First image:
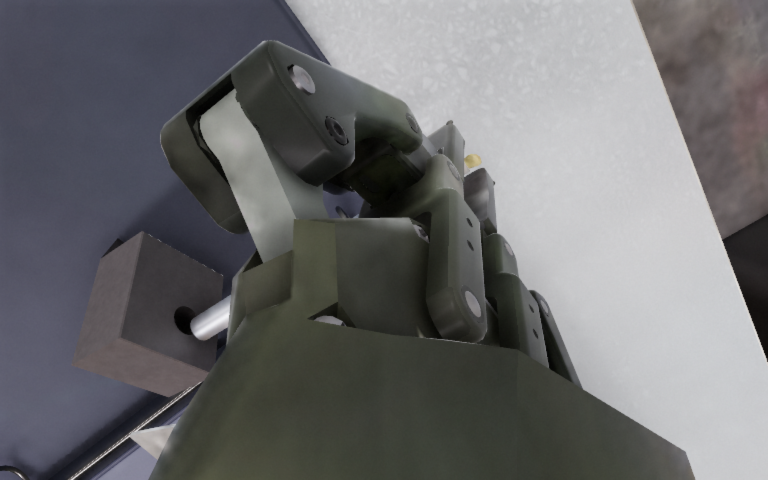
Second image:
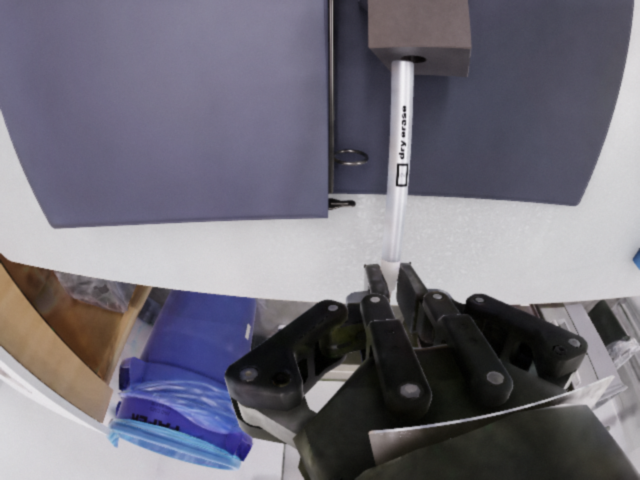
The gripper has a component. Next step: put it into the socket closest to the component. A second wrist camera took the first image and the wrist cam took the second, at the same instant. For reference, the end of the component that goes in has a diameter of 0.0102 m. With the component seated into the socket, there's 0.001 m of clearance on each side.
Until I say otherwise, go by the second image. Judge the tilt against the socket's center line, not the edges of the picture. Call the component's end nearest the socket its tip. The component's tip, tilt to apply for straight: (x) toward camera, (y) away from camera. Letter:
y
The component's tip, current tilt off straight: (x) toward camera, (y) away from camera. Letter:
x
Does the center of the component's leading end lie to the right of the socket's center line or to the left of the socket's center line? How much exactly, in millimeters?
5 mm left
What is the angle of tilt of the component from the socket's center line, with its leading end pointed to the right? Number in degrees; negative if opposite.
+1
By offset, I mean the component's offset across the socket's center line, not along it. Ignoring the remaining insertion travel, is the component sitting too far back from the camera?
No.
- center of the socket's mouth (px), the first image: (186, 320)
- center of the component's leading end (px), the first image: (199, 329)
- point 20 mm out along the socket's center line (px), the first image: (221, 301)
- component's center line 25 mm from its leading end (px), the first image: (245, 301)
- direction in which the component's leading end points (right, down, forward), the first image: [-0.82, 0.49, 0.29]
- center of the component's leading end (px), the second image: (402, 61)
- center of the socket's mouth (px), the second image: (413, 59)
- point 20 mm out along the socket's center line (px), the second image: (413, 99)
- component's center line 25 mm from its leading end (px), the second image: (401, 113)
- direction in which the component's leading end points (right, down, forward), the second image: [0.00, -0.91, -0.41]
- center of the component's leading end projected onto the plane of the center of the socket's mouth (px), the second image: (402, 57)
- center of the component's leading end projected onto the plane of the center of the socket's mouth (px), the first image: (195, 331)
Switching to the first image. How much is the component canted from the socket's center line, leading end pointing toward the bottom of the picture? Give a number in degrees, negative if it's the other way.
+3
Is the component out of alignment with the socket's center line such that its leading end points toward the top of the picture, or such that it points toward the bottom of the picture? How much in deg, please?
3° down
